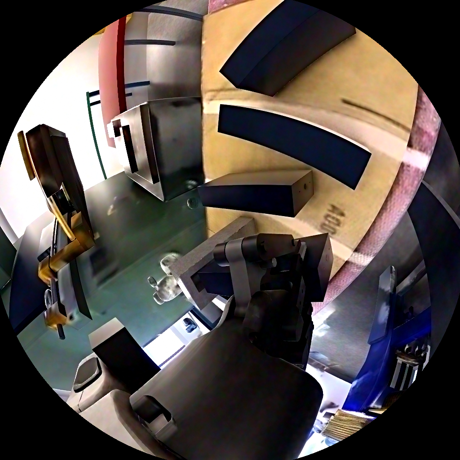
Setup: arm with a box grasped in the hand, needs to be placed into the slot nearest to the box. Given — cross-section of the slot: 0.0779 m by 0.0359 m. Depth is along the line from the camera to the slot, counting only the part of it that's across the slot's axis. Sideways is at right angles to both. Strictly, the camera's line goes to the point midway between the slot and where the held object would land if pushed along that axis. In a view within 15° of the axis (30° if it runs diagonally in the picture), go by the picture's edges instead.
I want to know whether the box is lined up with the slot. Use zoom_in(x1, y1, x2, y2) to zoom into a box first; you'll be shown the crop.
zoom_in(130, 210, 360, 440)
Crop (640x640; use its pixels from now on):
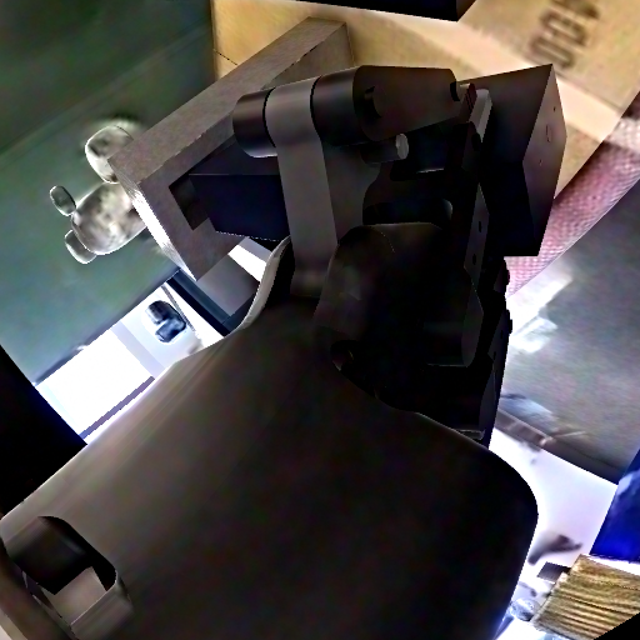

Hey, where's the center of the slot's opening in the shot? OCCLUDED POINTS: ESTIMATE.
(231, 167)

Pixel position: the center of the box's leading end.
(251, 166)

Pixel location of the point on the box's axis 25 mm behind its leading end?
(284, 166)

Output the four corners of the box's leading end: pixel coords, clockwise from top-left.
(187, 174), (282, 109), (302, 160), (215, 232)

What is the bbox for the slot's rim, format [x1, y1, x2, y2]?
[167, 104, 284, 231]

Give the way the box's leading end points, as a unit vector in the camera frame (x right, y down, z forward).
[-0.71, 0.19, 0.68]

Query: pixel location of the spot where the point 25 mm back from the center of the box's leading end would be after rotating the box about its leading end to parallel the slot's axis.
(284, 182)

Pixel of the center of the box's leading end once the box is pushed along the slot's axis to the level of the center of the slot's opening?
(233, 158)

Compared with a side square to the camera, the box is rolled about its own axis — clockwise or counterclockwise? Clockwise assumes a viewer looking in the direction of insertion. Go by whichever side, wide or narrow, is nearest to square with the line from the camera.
counterclockwise

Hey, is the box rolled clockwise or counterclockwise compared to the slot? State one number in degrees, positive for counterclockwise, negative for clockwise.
-10

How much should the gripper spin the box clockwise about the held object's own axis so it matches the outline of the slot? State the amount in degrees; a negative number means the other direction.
-10

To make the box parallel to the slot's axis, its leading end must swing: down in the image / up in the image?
up

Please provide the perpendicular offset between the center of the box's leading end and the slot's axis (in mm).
5.6
